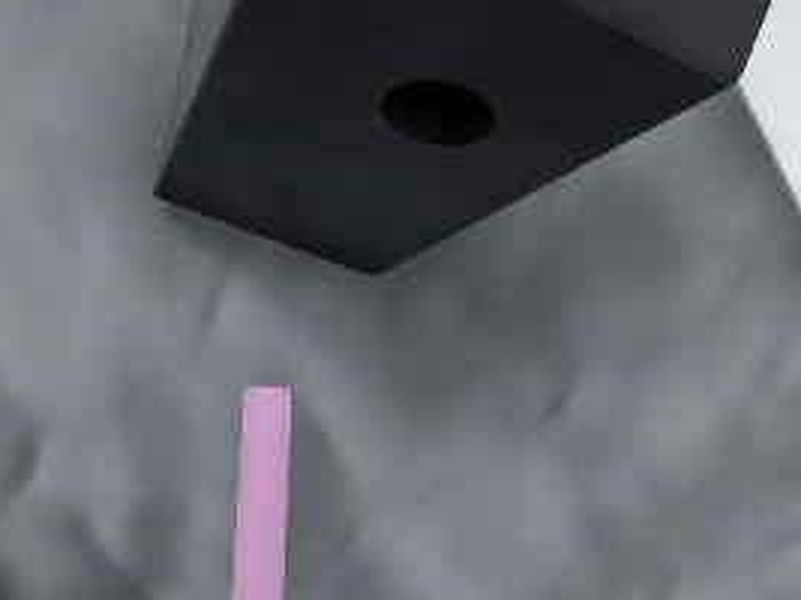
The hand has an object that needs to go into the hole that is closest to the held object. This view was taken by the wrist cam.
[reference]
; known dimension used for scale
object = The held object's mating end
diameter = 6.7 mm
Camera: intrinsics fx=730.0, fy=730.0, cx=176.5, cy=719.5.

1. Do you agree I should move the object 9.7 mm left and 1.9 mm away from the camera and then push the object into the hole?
Not yet. That move goes the wrong way. Swing the object's rear end 13 degrees left and 9 degrees towards the camera, pivoting on its leading end. Move the object 9.7 mm right and 1.9 mm away from the camera. Then push it straight in.
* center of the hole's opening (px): (437, 115)
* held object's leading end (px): (268, 388)
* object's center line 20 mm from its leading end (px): (259, 561)
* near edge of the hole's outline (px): (450, 82)
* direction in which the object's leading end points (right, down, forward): [0.00, -0.91, -0.41]
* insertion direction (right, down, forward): [0.25, -0.92, -0.29]
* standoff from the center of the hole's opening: 29.8 mm
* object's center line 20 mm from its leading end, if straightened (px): (221, 559)
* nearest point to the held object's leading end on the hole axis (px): (348, 411)
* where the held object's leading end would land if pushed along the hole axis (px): (349, 84)
